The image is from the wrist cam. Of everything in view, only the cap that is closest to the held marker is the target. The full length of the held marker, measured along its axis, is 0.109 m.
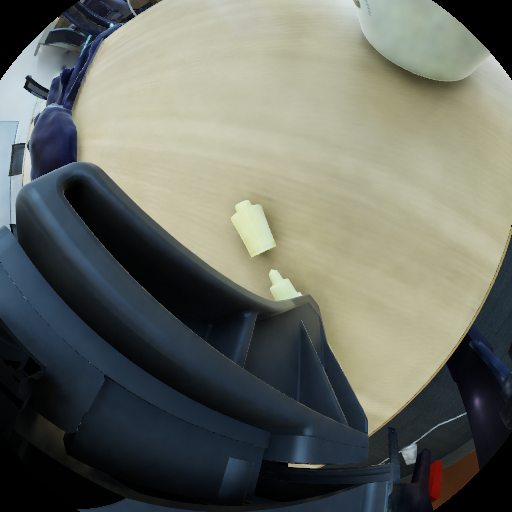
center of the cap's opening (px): [264, 251]
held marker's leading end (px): [271, 269]
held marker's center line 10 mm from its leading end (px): [280, 285]
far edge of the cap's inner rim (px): [264, 251]
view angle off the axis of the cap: 89°
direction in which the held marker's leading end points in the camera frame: [-0.49, -0.87, 0.03]
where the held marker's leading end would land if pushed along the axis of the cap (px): [262, 252]
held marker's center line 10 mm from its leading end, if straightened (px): [278, 286]

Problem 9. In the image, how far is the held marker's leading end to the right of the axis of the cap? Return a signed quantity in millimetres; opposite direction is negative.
-0.6

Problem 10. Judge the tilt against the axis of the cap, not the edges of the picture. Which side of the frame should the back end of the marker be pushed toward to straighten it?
Left

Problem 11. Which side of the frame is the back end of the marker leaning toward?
Right
